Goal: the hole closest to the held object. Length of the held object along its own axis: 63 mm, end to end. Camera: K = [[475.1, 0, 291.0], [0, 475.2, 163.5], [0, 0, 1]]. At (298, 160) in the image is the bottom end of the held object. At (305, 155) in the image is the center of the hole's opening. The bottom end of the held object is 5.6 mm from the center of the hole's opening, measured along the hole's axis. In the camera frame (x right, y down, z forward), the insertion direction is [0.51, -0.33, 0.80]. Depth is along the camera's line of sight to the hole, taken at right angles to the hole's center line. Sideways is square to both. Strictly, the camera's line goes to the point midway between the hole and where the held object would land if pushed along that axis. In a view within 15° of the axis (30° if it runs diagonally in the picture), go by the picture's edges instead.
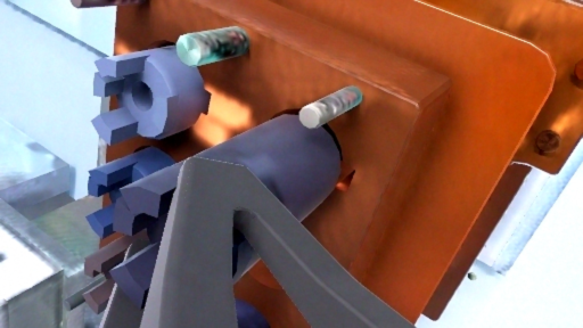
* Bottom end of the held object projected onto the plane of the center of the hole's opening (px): (307, 154)
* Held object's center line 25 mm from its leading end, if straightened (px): (250, 191)

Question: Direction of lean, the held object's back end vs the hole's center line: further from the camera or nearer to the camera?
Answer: Nearer
